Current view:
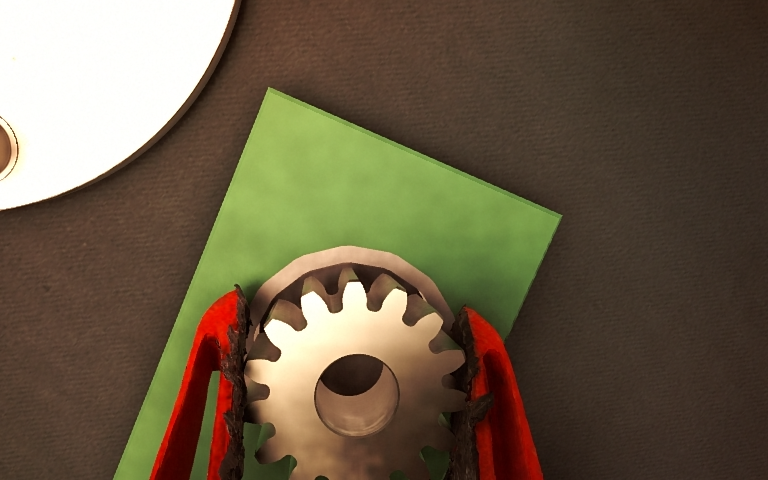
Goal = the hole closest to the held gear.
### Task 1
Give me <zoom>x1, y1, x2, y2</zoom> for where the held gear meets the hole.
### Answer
<zoom>200, 170, 510, 480</zoom>
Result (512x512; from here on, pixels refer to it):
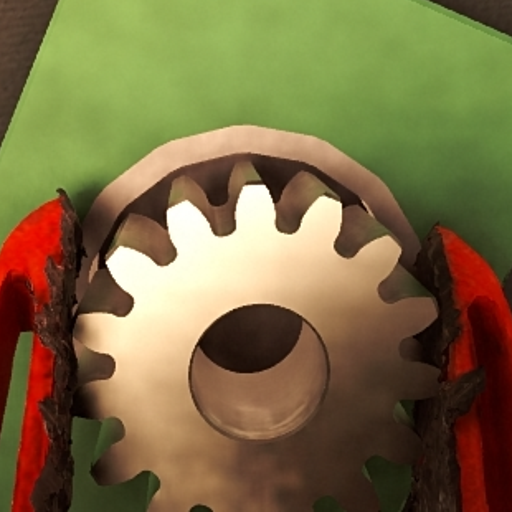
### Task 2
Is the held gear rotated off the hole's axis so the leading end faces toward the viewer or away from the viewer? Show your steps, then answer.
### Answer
If it were straight, the held gear would be seen about 20° from end-on
It's seen about 14° from end-on
Its tail end leans 20 - 14 = 6° toward the viewer, so its leading end points away from the viewer
Answer: Away
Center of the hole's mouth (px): (246, 309)
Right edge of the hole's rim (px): (402, 282)
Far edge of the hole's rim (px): (270, 456)
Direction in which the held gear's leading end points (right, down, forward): [-0.11, -0.04, 0.99]
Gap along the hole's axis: 2.7 mm
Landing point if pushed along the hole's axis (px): (246, 311)
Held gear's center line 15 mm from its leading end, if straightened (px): (254, 360)
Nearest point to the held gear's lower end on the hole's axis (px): (247, 315)
